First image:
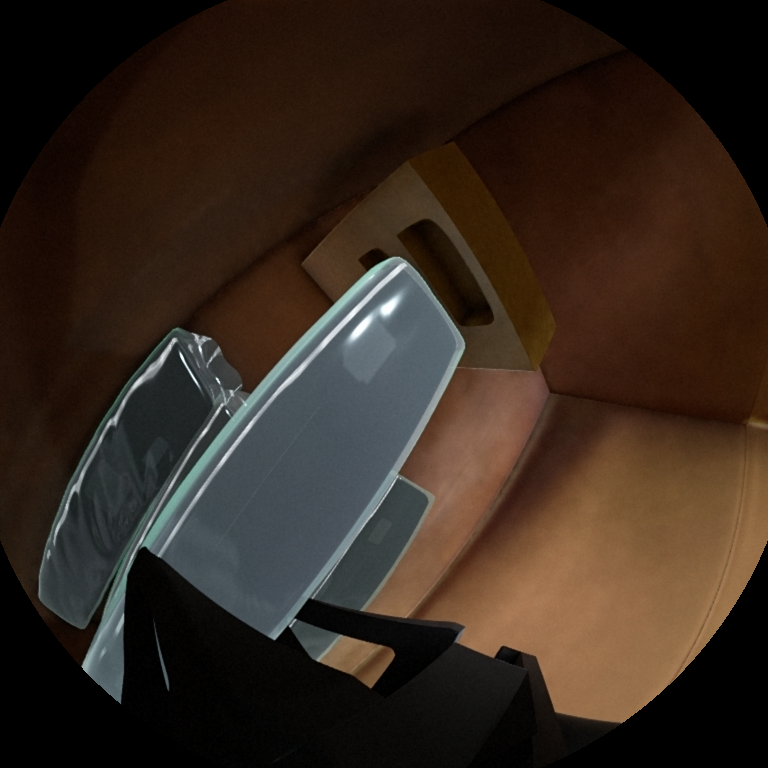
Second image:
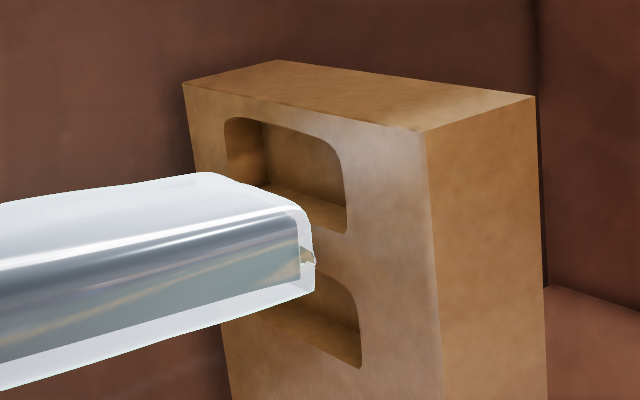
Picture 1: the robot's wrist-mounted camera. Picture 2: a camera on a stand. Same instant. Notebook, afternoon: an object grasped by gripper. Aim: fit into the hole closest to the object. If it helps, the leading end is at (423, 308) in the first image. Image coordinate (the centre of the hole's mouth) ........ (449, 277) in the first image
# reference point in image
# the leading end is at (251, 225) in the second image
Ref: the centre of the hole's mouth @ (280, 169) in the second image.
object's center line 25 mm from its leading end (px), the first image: (390, 349)
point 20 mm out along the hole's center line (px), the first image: (423, 305)
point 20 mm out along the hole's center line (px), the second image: (213, 190)
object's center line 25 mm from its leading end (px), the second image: (162, 250)
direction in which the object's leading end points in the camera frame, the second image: [0.79, -0.21, 0.58]
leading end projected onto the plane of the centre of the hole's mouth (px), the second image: (295, 210)
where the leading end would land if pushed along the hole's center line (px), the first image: (439, 290)

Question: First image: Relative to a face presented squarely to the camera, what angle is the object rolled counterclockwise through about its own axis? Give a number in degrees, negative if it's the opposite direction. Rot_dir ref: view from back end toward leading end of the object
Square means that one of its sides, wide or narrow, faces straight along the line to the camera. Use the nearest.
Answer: -24.4

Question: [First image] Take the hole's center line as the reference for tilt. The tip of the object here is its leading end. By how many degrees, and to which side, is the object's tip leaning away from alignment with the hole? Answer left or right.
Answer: 2.7 degrees, left

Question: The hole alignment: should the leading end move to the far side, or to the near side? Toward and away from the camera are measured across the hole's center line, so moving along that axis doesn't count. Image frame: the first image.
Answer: near side

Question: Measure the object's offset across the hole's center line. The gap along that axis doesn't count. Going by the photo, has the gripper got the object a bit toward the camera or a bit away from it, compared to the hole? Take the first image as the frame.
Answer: A bit away from the camera, 11.0 mm.

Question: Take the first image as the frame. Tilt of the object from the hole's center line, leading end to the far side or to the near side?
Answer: far side

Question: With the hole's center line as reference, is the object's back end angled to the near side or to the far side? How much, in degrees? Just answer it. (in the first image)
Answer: 3.1° to the near side

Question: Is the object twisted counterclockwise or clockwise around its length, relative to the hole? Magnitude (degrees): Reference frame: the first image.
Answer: 0.2° clockwise

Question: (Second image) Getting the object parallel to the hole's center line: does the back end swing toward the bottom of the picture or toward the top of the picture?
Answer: down

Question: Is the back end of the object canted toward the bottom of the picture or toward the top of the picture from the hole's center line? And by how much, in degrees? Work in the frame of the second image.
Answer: 3.2° up

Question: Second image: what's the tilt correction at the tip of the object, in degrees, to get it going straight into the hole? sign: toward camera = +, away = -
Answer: +2.7°

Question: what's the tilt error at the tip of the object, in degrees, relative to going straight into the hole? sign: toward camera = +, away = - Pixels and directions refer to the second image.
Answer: -2.7°
